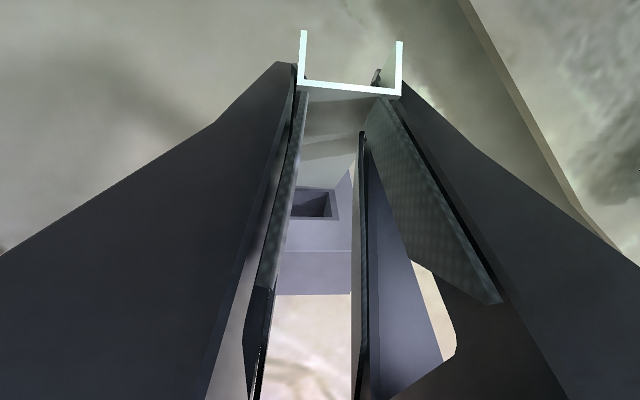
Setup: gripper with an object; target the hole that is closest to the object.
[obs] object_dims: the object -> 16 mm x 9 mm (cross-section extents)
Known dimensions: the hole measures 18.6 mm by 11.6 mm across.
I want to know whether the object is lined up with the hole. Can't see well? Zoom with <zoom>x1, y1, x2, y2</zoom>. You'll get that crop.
<zoom>170, 0, 500, 330</zoom>
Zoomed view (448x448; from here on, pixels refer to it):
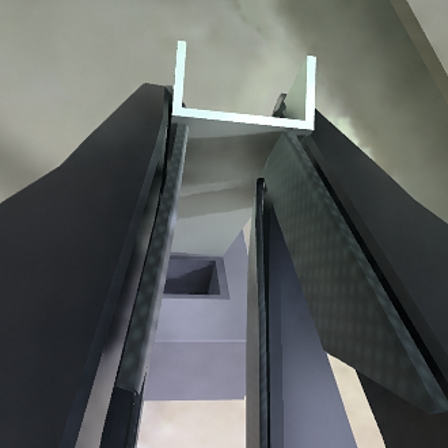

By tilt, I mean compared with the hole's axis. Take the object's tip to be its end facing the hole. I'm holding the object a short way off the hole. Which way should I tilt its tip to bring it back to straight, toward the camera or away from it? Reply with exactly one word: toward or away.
toward

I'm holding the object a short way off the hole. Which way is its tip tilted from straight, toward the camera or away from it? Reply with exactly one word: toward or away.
away

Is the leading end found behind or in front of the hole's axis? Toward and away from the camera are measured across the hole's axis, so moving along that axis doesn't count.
Behind

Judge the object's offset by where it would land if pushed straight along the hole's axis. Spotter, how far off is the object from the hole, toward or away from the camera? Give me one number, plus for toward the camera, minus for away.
-7.1 mm

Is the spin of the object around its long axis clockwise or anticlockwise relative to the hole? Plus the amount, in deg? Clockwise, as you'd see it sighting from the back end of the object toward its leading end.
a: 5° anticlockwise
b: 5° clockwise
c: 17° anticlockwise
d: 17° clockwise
b

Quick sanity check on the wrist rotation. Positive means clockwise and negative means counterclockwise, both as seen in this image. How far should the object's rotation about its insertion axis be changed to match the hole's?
-5°
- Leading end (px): (192, 235)
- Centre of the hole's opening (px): (181, 276)
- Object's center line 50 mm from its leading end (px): (217, 163)
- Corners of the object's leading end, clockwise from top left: (161, 215), (224, 221), (222, 256), (158, 250)
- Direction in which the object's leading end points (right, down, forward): [-0.10, 0.16, 0.98]
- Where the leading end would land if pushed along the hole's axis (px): (188, 257)
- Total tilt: 33°
